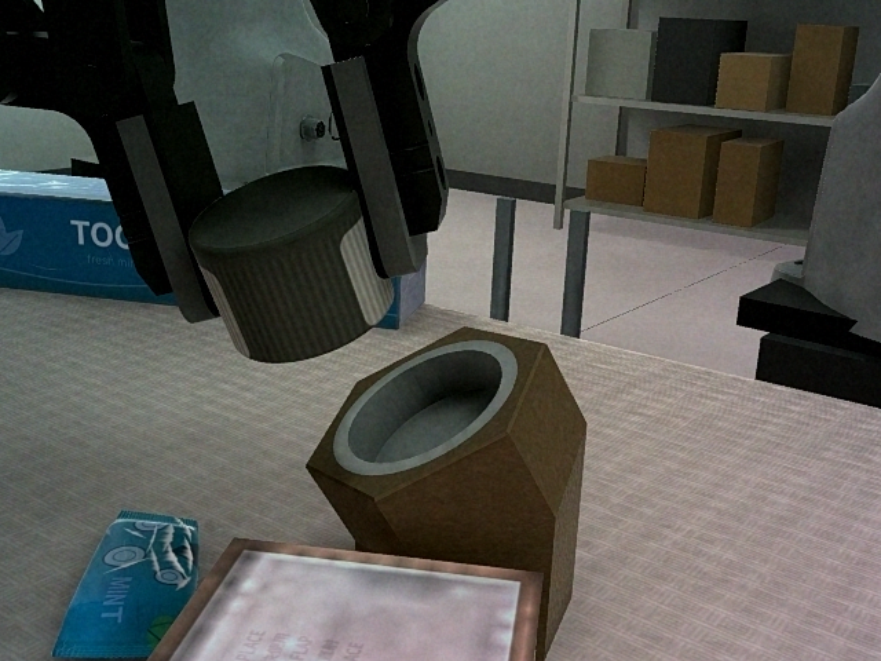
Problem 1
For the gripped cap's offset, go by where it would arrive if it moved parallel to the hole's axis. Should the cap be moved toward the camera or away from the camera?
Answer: away from the camera
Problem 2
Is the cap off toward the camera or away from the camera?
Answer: toward the camera
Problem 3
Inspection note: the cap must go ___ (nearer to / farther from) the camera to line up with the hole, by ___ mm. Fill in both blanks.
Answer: Farther from, 12 mm
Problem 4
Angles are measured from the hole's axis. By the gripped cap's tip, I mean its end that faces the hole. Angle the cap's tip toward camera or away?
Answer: toward
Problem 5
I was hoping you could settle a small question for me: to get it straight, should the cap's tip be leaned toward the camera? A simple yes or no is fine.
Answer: Yes
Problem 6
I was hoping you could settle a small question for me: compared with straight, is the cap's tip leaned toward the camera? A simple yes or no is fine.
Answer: No
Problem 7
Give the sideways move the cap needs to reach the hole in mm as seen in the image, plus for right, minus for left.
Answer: +9 mm
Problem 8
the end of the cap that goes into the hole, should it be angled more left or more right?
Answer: right
